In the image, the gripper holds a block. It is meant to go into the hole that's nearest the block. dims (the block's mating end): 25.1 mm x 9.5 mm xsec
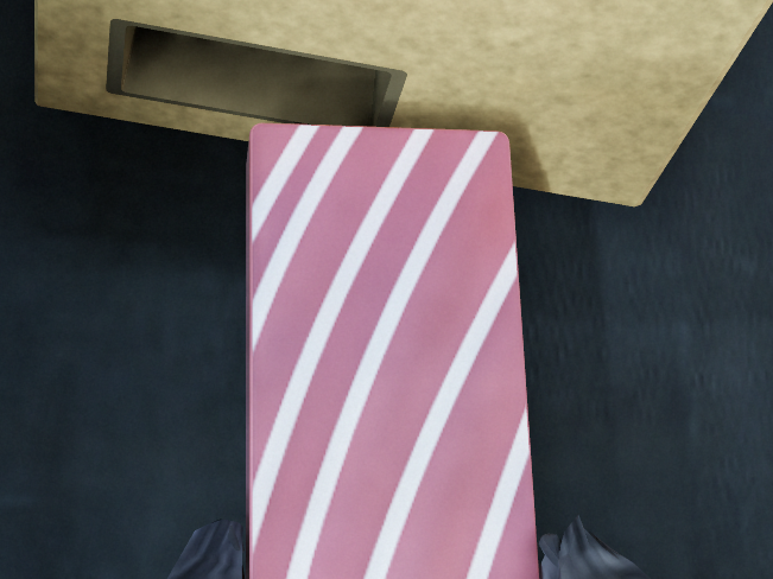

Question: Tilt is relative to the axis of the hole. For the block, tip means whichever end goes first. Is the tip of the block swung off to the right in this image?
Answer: No.
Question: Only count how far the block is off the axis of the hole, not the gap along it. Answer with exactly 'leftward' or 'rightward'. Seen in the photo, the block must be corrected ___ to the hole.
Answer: leftward
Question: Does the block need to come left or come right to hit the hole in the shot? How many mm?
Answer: Left, 13 mm
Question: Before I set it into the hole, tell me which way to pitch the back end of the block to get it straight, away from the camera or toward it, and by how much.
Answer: Toward the camera by 13°
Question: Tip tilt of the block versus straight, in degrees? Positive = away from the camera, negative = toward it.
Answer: -13°
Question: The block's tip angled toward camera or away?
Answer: toward
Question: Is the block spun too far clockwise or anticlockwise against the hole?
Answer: anticlockwise
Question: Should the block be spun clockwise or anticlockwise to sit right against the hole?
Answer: clockwise
